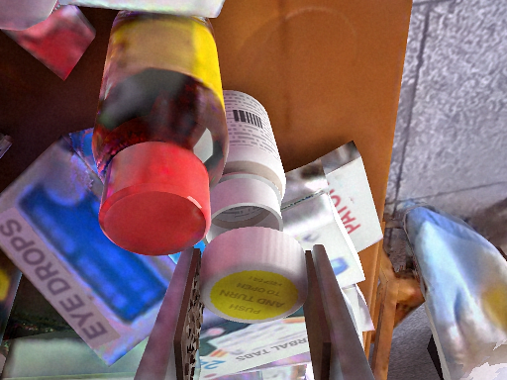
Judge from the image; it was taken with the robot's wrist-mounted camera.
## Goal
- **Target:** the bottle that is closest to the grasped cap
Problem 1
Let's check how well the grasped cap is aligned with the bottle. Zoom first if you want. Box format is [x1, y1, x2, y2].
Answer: [170, 170, 350, 350]
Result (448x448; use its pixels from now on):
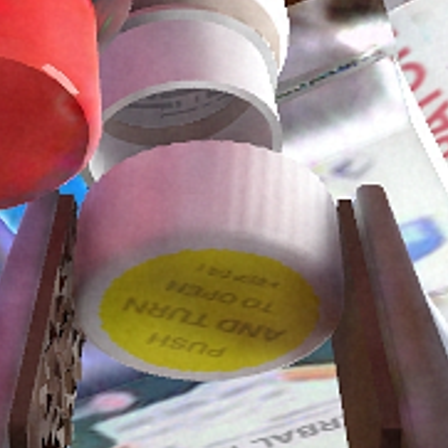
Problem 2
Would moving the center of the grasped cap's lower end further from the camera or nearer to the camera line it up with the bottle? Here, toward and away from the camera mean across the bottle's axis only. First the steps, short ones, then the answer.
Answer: Leading end at (207, 225), bottle at (181, 152)
Gap along the axis ≈ 12.3 mm
Pushed straight on, it lands at (196, 161)
Its miss has a component of 11.2 px further from the camera
Scale that way ≈ 4.28 px/mm
Offset = 11.2 / 4.28 = 2.6 mm
Answer: nearer
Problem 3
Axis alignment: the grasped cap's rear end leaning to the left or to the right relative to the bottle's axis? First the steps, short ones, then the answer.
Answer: Leading end at (207, 225)
10 mm back along its center line: (208, 283)
If it were straight, that would be at (218, 283)
The difference has a component of 9.2 px to the left
At about 7.23 px/mm, that's 9.2 / 7.23 = 1.3 mm
Its rear end leans asin(1.3 / 10) = 7° that way, so its leading end points to the right
Answer: left
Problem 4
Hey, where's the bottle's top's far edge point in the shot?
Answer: (192, 215)
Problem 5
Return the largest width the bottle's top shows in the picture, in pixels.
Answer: 206 px
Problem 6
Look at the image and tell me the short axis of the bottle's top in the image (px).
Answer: 133 px
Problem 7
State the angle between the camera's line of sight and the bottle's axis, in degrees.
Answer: 49 degrees
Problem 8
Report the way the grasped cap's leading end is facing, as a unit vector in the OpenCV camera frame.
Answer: [-0.01, -0.69, 0.72]
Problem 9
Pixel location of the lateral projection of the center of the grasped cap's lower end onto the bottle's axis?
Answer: (192, 217)
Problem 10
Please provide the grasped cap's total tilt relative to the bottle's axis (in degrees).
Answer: 7 degrees
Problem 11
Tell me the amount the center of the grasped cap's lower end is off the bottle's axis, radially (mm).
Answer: 3.3 mm
